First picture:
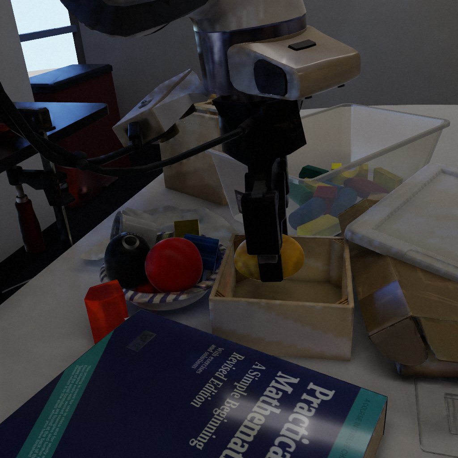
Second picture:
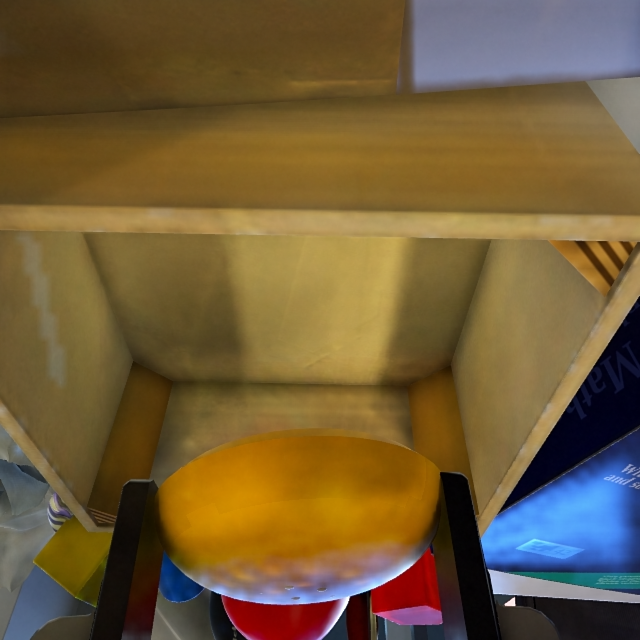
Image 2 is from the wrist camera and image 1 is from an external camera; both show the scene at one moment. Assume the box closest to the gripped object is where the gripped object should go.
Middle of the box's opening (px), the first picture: (284, 265)
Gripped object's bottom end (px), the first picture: (269, 261)
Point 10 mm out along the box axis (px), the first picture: (284, 256)
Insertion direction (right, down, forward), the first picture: [0.06, 0.89, 0.46]
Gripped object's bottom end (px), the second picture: (300, 490)
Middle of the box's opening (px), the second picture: (274, 434)
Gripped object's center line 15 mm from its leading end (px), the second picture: (304, 551)
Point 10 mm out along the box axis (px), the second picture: (271, 473)
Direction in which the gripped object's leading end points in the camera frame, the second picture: [-0.08, -0.76, 0.65]
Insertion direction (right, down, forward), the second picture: [0.02, -0.74, 0.67]
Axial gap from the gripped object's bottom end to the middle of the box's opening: 7.2 mm
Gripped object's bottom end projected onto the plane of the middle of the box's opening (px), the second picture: (302, 464)
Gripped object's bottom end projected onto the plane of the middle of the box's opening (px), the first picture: (269, 267)

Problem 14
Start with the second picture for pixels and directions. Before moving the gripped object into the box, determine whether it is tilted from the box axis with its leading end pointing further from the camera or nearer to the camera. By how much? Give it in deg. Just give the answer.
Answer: 1° nearer

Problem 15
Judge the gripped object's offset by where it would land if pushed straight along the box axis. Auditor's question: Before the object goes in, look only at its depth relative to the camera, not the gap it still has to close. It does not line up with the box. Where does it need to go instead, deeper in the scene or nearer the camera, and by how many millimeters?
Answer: Nearer the camera, 14.4 mm

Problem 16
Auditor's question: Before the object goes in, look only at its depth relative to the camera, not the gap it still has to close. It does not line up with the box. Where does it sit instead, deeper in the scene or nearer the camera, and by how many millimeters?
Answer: Deeper in the scene, 14.4 mm
